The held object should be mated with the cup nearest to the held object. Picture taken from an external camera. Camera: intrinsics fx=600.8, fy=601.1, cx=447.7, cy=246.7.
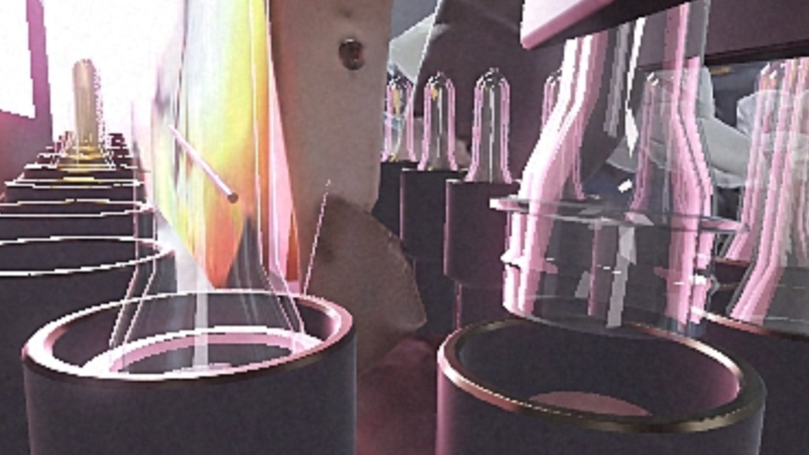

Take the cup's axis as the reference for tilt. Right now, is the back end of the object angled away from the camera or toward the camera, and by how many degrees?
Away from the camera, 4.8 degrees
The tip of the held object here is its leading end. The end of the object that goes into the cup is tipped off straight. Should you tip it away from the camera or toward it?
away
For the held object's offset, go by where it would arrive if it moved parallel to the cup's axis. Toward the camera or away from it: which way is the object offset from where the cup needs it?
Away
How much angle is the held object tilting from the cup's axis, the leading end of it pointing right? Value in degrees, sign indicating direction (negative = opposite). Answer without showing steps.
-2.4
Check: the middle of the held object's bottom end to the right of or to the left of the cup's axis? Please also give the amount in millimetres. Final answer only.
1 mm right
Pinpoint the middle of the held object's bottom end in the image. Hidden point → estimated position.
[600, 314]
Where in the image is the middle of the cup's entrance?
[593, 354]
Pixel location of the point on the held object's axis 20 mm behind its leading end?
[618, 159]
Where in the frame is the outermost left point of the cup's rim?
[461, 339]
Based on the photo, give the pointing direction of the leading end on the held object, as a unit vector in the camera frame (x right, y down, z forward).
[-0.09, 0.99, 0.09]
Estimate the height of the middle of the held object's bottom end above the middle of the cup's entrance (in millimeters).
4
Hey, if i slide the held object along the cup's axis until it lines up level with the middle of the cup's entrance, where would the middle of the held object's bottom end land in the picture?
[597, 347]
